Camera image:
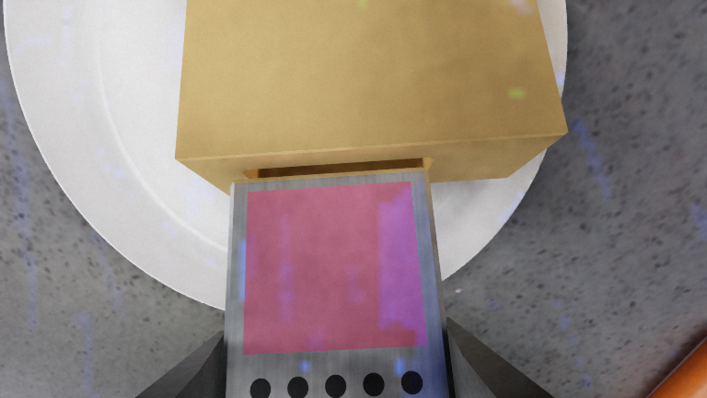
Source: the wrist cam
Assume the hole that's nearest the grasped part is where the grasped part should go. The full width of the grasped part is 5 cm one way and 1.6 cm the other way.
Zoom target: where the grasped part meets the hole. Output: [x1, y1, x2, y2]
[140, 38, 500, 398]
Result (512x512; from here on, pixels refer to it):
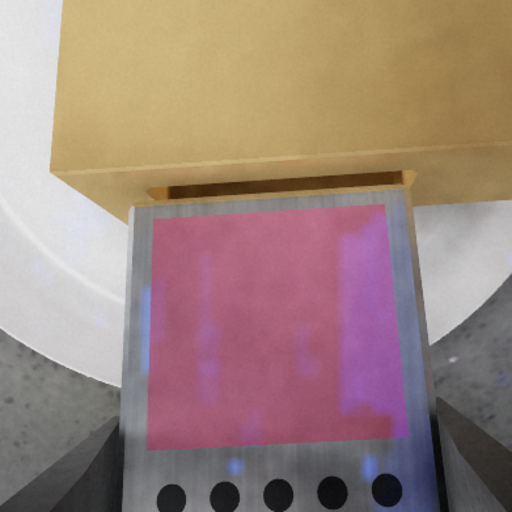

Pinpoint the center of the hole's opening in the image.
(283, 194)

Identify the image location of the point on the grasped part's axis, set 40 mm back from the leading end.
(281, 429)

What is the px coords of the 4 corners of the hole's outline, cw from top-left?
(141, 188), (420, 169), (403, 199), (169, 214)

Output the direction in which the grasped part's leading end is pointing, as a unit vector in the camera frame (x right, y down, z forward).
[-0.05, -0.96, 0.26]

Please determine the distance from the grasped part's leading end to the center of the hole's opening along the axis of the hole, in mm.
3.5 mm

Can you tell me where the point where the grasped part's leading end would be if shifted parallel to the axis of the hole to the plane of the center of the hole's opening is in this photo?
(271, 186)

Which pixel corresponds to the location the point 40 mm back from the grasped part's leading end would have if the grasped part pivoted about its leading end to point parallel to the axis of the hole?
(282, 429)

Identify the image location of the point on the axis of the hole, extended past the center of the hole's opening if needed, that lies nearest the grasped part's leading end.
(284, 210)

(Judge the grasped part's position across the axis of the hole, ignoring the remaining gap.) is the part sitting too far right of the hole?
no

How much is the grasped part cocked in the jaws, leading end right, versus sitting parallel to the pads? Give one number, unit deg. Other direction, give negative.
+0.3

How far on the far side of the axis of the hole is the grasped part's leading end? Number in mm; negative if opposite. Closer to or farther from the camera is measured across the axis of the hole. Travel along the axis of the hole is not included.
-4.7

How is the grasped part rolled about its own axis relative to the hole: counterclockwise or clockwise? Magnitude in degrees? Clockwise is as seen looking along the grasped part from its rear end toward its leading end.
Counterclockwise, 1.0°

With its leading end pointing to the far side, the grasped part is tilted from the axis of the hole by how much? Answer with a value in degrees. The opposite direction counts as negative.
+0.6

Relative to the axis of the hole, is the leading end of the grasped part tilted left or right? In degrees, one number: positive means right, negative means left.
+0.4

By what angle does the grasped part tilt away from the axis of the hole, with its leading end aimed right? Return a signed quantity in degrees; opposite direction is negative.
+0.4
